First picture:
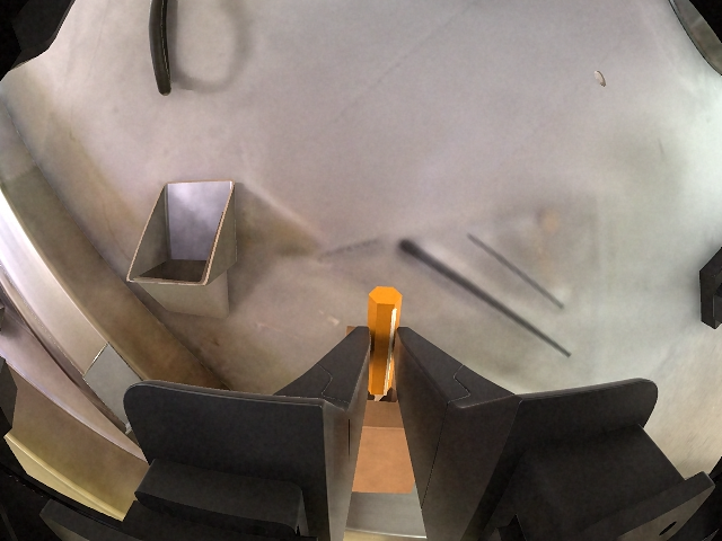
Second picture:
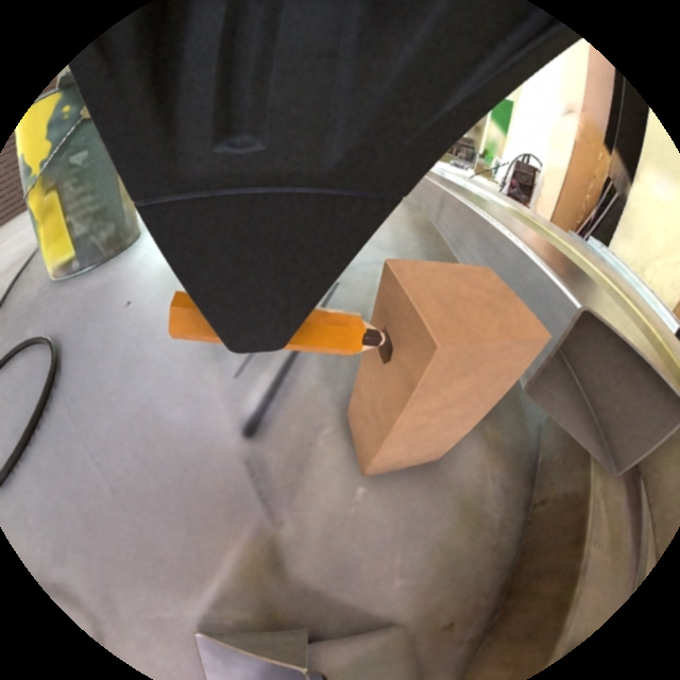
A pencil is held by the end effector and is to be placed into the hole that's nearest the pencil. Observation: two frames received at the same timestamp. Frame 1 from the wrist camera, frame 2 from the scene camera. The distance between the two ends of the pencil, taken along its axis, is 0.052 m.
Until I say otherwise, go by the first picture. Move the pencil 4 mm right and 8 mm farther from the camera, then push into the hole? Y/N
No. Swing the pencil's tail end 16 degrees farther from the camera, pivoting on its leading end. Then make that move, and guide it straight in.
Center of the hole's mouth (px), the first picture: (386, 395)
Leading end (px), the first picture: (376, 401)
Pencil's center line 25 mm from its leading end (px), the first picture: (380, 358)
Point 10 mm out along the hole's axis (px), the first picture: (389, 375)
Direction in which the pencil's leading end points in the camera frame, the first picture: [-0.02, 0.85, 0.52]
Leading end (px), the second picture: (389, 339)
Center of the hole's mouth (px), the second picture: (384, 346)
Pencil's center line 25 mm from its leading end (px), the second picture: (296, 328)
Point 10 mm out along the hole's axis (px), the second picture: (352, 348)
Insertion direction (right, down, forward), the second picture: [0.98, -0.06, 0.21]
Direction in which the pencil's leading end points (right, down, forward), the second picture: [0.90, 0.10, 0.42]
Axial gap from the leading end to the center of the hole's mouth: 2 mm
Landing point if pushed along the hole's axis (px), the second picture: (396, 339)
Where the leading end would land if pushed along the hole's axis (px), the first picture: (375, 405)

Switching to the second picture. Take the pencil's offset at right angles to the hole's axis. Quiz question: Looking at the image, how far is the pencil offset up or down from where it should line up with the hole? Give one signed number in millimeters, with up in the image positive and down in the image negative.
+2 mm
